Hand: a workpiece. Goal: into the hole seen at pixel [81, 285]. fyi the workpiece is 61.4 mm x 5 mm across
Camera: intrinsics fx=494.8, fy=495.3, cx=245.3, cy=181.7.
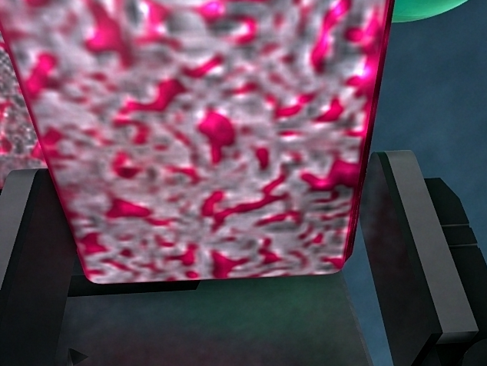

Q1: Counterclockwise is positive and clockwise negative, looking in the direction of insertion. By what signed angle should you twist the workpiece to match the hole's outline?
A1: +6°
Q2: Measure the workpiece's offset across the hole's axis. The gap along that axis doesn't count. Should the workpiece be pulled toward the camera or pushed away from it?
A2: pushed
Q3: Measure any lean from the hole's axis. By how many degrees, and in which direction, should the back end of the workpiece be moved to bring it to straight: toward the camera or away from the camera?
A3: 6°, toward the camera
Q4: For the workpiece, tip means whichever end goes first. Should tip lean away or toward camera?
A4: away
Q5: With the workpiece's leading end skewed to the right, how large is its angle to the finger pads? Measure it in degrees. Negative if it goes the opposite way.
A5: -1
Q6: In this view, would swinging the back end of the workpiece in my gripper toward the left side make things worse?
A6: Yes
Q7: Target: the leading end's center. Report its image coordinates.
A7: (223, 274)
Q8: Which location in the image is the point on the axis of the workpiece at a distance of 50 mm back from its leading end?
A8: (208, 86)
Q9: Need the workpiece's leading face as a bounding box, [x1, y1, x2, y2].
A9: [97, 260, 344, 286]
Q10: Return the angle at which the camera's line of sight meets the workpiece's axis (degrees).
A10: 39°
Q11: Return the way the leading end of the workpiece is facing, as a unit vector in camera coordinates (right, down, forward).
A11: [0.02, 0.76, 0.64]
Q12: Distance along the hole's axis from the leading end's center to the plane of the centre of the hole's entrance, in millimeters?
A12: 13.1 mm
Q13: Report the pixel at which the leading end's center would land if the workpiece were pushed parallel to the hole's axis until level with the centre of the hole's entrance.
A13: (218, 303)
